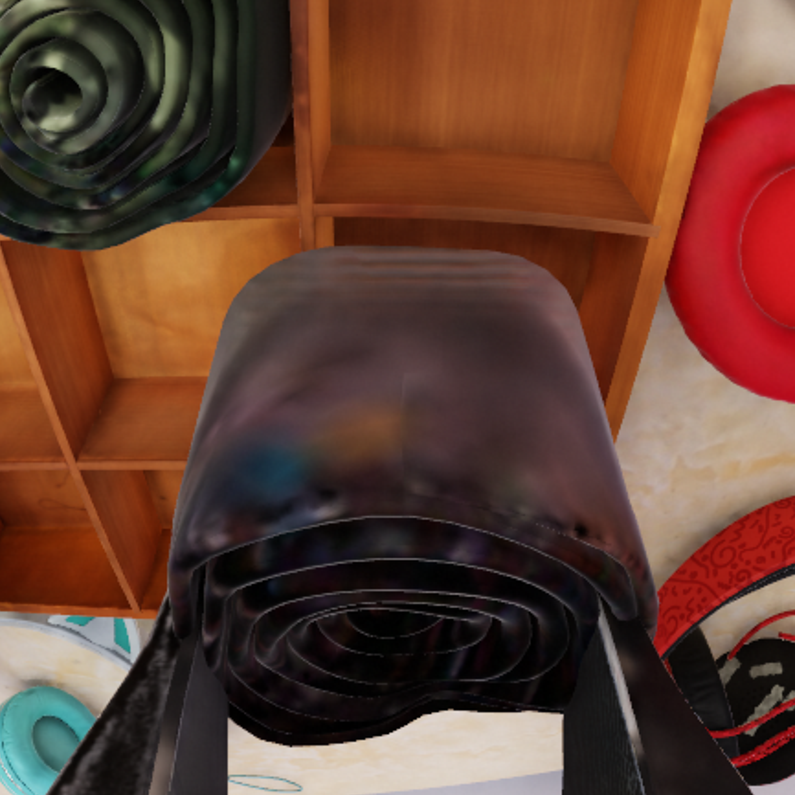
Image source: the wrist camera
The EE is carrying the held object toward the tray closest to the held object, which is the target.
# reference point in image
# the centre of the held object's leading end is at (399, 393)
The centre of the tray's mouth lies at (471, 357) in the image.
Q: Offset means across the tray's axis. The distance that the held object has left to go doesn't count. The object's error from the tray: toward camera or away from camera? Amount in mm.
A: Toward camera, 9.2 mm.

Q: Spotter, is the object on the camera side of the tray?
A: Yes

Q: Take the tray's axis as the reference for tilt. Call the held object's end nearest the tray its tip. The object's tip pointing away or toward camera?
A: toward

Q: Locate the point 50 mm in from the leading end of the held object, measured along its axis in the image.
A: (401, 576)

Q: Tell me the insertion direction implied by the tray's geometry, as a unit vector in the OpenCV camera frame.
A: [-0.03, -0.76, 0.65]

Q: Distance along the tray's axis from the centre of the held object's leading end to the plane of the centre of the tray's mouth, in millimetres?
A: 25.2 mm

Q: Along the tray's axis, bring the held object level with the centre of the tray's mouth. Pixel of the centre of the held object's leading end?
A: (399, 334)

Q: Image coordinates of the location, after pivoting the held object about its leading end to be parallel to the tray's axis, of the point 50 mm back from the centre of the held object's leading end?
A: (399, 562)
